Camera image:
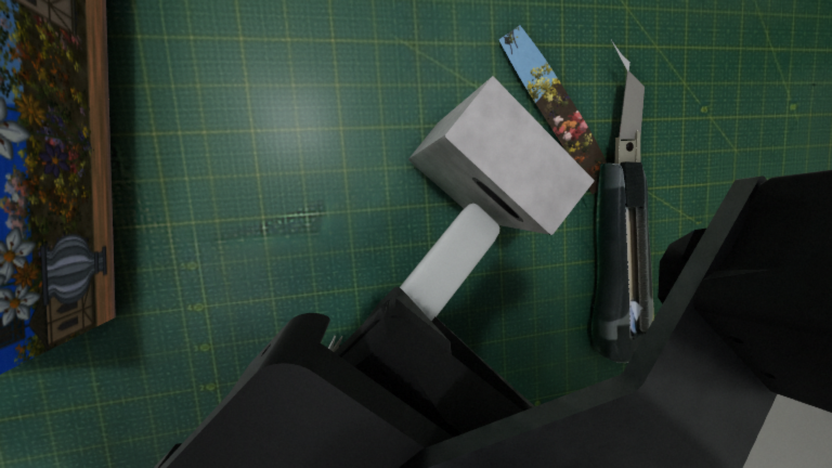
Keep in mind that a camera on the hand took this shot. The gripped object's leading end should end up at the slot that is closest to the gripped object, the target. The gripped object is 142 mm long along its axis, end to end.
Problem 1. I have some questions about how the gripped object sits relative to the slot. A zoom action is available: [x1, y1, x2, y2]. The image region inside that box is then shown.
[380, 140, 580, 340]
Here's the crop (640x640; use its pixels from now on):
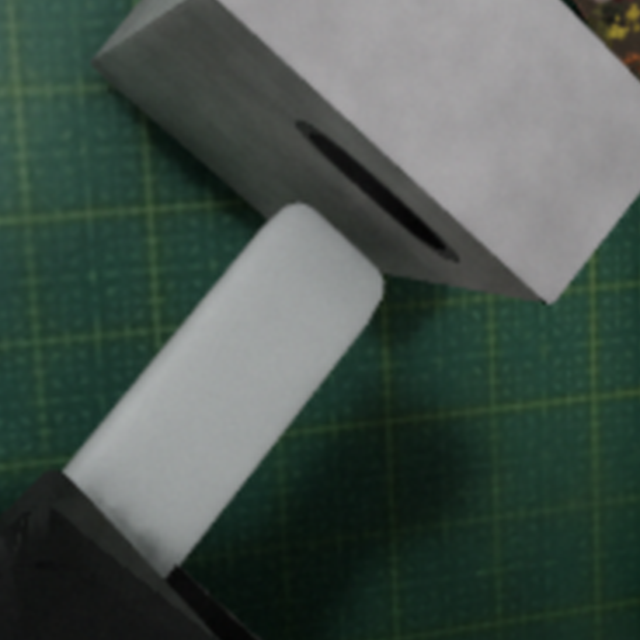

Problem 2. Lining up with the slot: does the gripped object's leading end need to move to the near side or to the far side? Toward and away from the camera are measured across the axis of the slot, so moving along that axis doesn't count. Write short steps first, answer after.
Leading end at [345, 238], slot at [378, 192]
Gap along the axis ≈ 4.8 mm
Pushed straight in, it lands at [363, 215]
Its miss has a component of 26.4 px to the far side
Scale that way ≈ 1.73 px/mm
Offset = 26.4 / 1.73 = 15.3 mm
=> Near side

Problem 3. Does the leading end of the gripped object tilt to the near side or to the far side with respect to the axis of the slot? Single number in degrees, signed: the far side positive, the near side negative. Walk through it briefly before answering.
If it were straight, the gripped object would be seen about 77° from end-on
It's seen about 73° from end-on
Its rear end leans 77 - 73 = 4° to the near side, so its leading end points to the far side
=> 4

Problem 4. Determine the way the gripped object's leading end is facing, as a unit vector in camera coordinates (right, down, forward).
[0.63, -0.77, 0.12]

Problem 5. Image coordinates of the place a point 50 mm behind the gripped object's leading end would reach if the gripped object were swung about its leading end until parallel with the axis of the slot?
[150, 484]
